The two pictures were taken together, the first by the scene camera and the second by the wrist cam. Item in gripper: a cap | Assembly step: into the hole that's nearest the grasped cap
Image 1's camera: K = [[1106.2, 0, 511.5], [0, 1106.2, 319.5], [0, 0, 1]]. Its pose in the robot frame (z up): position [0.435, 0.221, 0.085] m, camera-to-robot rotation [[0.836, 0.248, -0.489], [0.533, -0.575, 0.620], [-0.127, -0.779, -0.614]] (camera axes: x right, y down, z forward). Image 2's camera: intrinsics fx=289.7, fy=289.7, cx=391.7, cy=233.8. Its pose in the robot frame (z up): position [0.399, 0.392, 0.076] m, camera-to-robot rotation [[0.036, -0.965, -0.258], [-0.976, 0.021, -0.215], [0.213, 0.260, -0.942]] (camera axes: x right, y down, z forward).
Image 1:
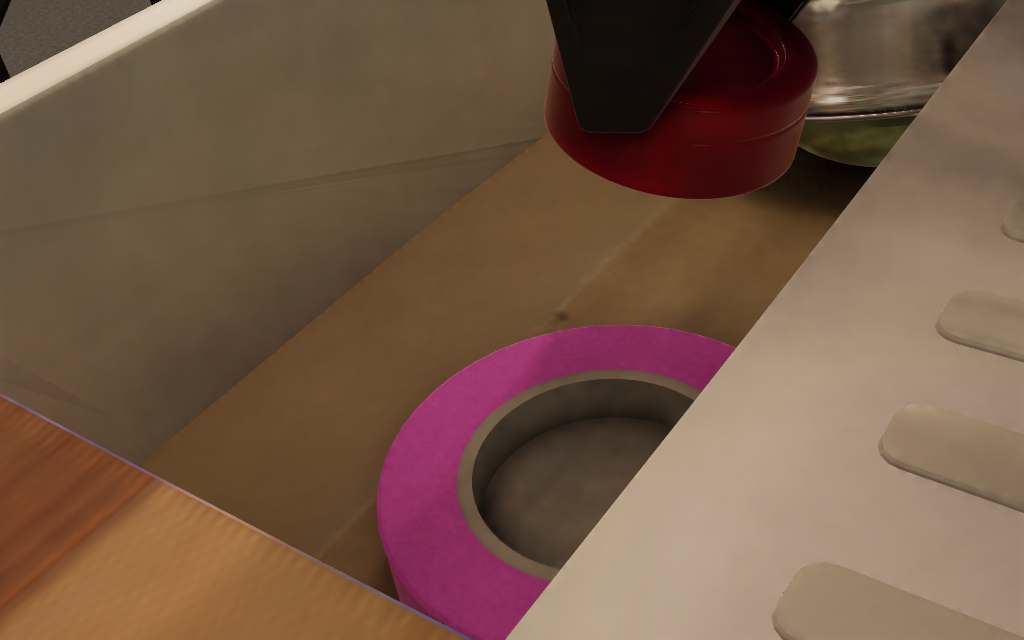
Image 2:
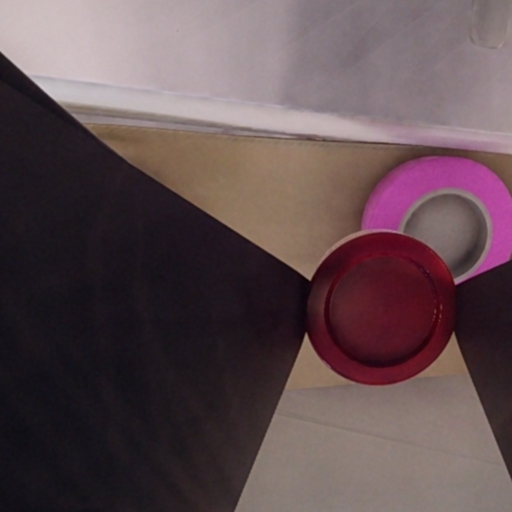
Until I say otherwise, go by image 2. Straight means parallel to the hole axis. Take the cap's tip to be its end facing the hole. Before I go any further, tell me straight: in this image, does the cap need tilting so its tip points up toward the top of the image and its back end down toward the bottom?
Yes
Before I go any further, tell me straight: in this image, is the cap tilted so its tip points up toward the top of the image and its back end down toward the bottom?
No
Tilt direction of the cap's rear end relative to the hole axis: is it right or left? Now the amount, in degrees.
2.6° left
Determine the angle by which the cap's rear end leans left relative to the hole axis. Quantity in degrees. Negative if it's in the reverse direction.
2.6
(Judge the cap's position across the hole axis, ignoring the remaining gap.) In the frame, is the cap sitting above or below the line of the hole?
Below
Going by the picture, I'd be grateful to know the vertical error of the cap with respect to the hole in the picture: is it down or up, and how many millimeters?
Down, 4.4 mm
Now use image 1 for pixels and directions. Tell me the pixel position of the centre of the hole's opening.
(602, 467)
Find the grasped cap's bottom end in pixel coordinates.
(669, 124)
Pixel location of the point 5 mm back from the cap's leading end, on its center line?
(674, 100)
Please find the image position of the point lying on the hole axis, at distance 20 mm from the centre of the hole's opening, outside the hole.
(593, 381)
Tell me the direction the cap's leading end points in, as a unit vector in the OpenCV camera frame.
[-0.09, 0.73, 0.67]
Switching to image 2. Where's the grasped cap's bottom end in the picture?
(377, 295)
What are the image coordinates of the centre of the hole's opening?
(445, 239)
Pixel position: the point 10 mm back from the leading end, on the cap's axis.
(381, 303)
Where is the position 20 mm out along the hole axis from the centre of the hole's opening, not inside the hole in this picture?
(463, 251)
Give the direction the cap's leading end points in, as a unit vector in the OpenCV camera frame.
[-0.16, -0.04, 0.99]
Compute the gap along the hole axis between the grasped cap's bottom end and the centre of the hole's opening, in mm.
44.0
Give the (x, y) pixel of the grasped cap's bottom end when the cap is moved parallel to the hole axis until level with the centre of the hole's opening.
(362, 253)
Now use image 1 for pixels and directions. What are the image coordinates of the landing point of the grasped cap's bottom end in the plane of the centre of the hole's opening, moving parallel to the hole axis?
(678, 319)
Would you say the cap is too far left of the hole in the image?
No
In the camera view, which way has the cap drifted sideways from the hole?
To the right
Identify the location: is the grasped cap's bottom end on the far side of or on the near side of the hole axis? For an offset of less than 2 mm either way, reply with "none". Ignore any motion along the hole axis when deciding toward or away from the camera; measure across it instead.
Far side
